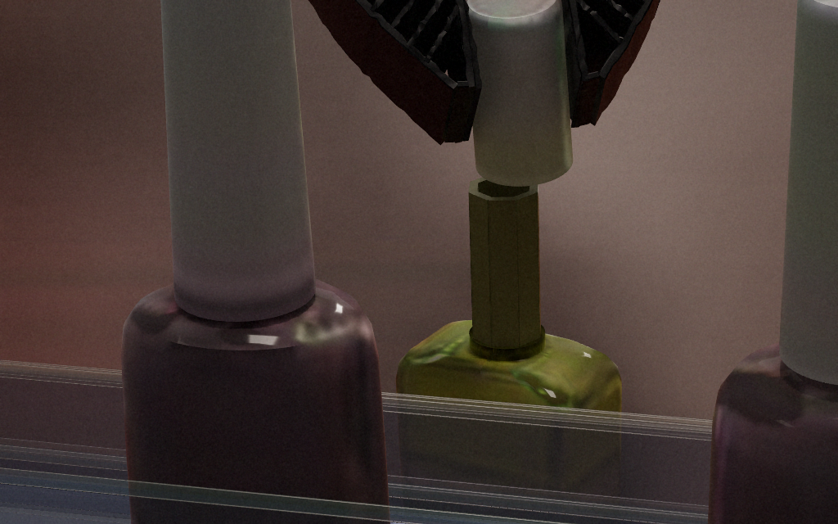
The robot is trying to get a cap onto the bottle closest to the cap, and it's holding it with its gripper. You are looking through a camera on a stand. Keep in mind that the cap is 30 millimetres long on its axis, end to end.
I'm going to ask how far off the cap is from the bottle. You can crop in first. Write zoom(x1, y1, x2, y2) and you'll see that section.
zoom(330, 0, 610, 280)
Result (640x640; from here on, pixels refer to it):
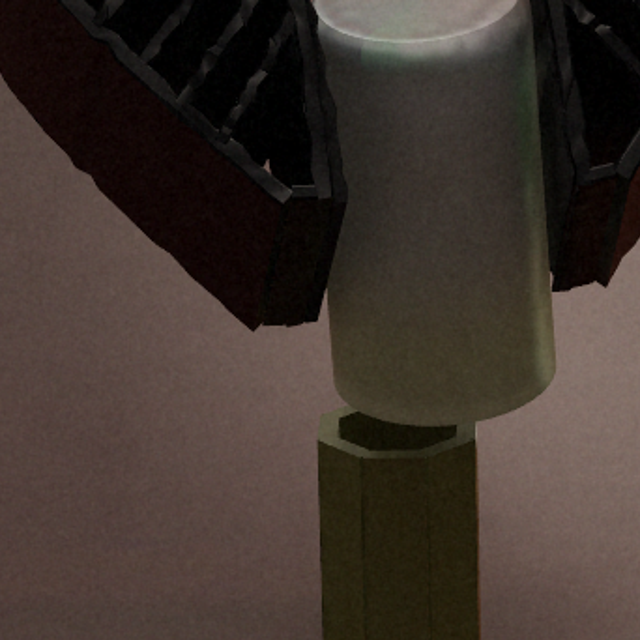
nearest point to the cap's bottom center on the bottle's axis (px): (396, 374)
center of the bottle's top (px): (397, 427)
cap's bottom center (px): (444, 371)
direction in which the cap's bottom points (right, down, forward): [0.08, 0.86, 0.51]

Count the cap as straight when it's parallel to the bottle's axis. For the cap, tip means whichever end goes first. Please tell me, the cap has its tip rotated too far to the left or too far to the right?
Too far to the right.

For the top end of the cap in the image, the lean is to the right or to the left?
left

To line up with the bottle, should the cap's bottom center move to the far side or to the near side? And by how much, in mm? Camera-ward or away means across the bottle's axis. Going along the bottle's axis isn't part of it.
0 mm
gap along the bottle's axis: 4 mm
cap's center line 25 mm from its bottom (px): (421, 61)

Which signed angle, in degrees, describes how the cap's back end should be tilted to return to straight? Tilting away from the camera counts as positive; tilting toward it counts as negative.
+7°

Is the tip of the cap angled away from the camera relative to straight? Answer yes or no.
yes
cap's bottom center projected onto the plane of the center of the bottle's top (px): (445, 424)
